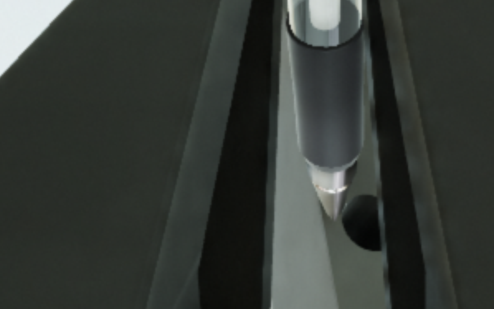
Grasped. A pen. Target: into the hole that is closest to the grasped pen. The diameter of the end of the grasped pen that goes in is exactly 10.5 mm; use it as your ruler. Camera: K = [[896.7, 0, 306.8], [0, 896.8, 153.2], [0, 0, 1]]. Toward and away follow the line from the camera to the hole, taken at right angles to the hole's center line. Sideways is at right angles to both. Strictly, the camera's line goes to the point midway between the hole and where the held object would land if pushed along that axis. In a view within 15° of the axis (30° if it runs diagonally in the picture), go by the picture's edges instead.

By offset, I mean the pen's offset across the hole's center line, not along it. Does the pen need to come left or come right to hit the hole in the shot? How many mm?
Right, 5.6 mm

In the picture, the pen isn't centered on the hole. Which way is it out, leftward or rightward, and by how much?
Leftward, 5.6 mm

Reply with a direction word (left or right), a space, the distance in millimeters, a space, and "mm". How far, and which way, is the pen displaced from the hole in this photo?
left 5.6 mm

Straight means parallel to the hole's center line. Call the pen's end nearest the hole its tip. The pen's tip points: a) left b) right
b

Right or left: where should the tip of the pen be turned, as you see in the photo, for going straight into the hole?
left

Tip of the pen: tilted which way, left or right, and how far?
19.1° to the right

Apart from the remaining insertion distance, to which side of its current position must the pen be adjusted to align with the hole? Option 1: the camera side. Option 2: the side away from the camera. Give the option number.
2

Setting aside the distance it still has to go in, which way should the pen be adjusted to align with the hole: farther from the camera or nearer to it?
Farther

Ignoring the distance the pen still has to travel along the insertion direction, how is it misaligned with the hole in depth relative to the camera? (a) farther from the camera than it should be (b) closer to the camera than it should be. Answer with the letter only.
b
